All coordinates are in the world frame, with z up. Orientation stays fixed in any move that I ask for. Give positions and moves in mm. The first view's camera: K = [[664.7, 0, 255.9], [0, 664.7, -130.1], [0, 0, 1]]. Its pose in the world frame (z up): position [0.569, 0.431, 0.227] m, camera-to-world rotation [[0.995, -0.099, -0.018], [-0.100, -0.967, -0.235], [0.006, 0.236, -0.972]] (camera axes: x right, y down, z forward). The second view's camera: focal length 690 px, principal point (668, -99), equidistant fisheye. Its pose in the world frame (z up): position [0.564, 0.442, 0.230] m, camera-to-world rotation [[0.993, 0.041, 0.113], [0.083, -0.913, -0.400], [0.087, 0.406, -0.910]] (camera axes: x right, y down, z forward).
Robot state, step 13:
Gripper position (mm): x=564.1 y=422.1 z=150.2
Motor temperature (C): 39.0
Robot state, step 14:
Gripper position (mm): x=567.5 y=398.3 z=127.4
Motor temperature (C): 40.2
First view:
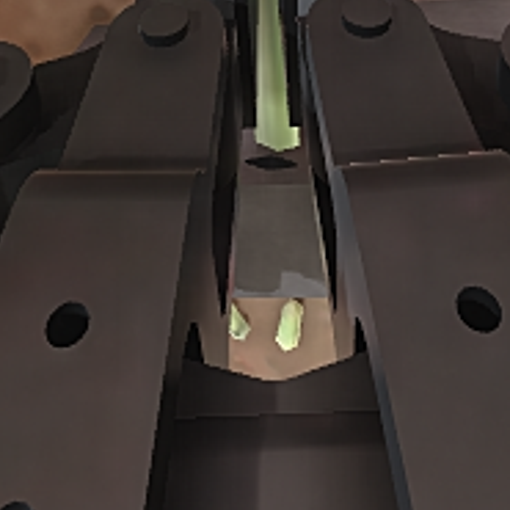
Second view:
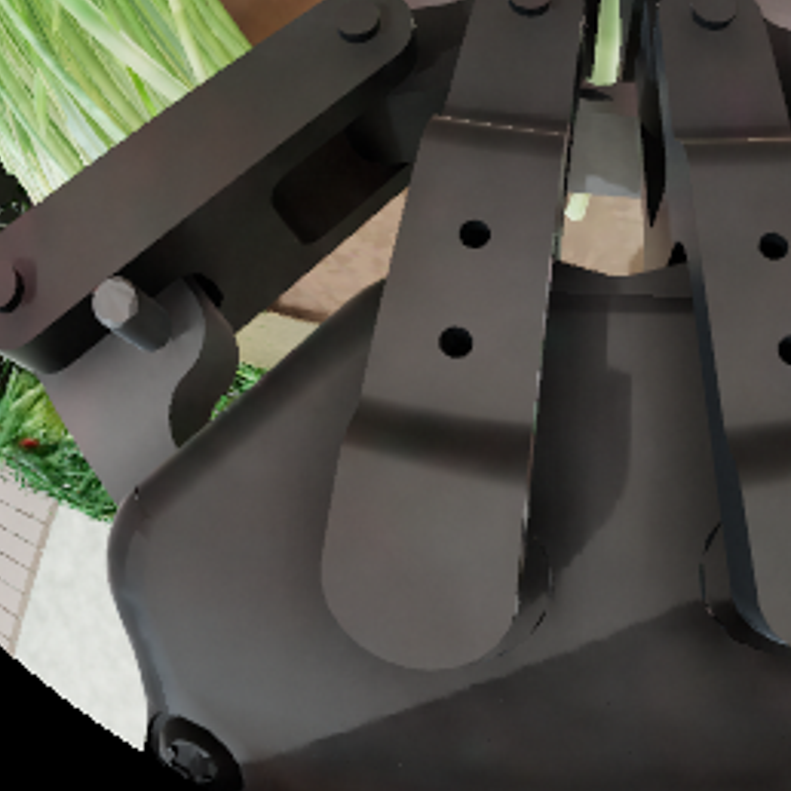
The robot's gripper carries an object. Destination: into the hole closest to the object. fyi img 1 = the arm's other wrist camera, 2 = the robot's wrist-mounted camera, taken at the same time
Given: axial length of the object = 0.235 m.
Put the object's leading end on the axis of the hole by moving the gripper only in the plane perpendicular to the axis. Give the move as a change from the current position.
x=-2.2 y=-0.1 z=0.4
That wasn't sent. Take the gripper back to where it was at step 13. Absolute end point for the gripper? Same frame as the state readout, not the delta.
x=564.1 y=422.1 z=150.2
